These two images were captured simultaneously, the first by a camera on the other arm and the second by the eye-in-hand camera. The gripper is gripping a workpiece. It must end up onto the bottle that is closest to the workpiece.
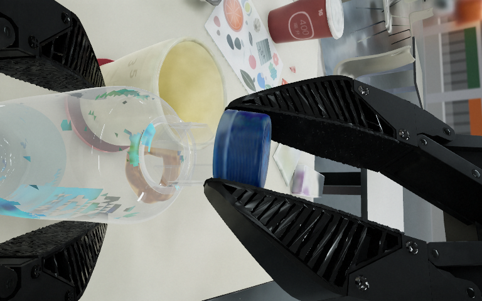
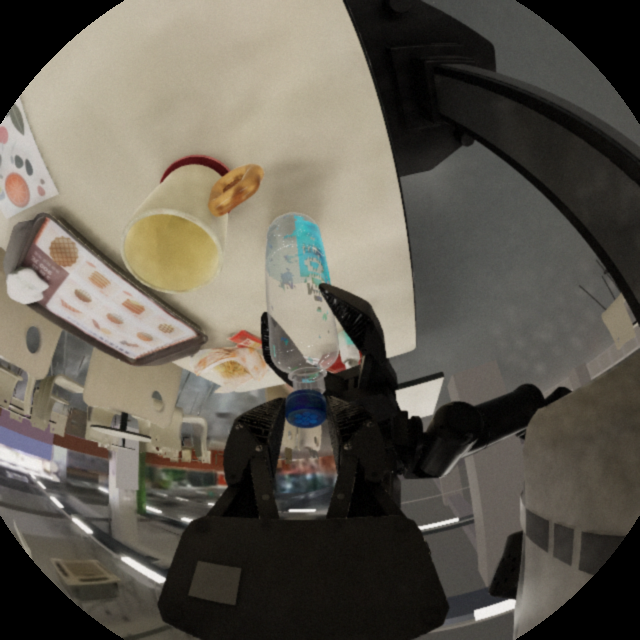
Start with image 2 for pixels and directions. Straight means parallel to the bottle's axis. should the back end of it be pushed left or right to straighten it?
right
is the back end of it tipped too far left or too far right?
left
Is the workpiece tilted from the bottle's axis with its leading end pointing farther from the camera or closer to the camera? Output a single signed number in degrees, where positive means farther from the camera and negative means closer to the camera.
23
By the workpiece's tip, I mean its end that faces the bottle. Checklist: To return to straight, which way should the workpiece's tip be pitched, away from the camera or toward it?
The tip should be pitched 23° toward the camera.
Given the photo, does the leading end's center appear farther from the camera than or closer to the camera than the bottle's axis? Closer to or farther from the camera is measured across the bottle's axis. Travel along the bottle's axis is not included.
closer
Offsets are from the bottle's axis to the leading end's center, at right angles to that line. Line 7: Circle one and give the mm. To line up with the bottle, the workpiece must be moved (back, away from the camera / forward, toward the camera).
Back, away from the camera, 3 mm
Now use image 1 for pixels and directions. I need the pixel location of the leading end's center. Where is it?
(223, 149)
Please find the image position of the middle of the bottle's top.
(199, 154)
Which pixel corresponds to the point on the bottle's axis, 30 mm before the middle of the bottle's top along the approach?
(269, 152)
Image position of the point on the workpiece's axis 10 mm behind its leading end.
(249, 152)
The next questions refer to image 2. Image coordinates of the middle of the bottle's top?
(309, 392)
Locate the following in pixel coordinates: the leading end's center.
(305, 401)
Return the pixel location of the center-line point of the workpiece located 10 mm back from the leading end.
(305, 411)
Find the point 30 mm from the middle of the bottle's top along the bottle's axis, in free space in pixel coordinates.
(314, 429)
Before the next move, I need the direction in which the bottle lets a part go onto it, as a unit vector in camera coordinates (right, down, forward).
[-0.13, -0.83, 0.54]
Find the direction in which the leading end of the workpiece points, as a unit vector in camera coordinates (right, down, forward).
[-0.04, -0.57, 0.82]
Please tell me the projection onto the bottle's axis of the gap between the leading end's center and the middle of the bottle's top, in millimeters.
8
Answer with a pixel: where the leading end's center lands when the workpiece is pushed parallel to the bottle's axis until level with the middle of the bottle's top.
(304, 391)
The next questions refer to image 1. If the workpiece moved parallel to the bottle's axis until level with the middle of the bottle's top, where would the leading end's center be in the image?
(207, 150)
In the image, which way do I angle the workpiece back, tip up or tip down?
Tip down
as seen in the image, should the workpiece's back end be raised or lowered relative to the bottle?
it should be raised.
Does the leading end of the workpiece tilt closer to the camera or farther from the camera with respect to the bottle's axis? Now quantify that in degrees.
22° closer
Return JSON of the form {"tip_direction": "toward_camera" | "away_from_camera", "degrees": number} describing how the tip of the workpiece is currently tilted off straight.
{"tip_direction": "toward_camera", "degrees": 22}
